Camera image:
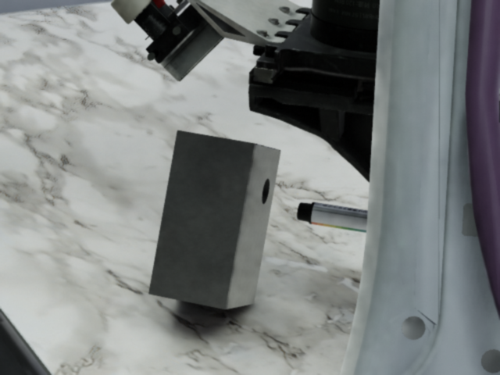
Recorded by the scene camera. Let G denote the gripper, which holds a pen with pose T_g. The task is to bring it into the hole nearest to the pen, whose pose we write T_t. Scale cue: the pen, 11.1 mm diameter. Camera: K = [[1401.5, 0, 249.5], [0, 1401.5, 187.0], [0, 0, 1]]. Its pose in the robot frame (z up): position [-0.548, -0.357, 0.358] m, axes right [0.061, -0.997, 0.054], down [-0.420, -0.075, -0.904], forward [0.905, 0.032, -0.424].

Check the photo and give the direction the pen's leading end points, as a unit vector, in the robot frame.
[0.23, 0.97, -0.03]
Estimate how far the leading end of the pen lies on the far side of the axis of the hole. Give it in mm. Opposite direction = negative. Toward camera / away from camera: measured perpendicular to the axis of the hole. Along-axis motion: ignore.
-3.2
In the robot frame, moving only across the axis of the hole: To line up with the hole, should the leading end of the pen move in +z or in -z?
+z
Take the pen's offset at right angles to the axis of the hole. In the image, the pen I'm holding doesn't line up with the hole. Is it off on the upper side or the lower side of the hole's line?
lower
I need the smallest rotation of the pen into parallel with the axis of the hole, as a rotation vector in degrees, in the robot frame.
[1, 0, 0]
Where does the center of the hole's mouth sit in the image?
[265, 191]
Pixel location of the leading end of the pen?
[299, 211]
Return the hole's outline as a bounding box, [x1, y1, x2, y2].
[262, 178, 269, 204]
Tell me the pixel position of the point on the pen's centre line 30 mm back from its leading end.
[358, 220]
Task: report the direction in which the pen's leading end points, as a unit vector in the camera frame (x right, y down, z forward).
[-0.96, -0.15, 0.25]
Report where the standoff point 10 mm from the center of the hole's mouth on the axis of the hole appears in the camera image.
[285, 194]
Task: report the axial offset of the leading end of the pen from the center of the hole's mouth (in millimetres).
19.2 mm
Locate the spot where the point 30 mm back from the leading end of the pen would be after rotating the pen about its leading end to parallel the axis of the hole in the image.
[358, 221]
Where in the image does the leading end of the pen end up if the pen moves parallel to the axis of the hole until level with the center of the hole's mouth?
[261, 204]
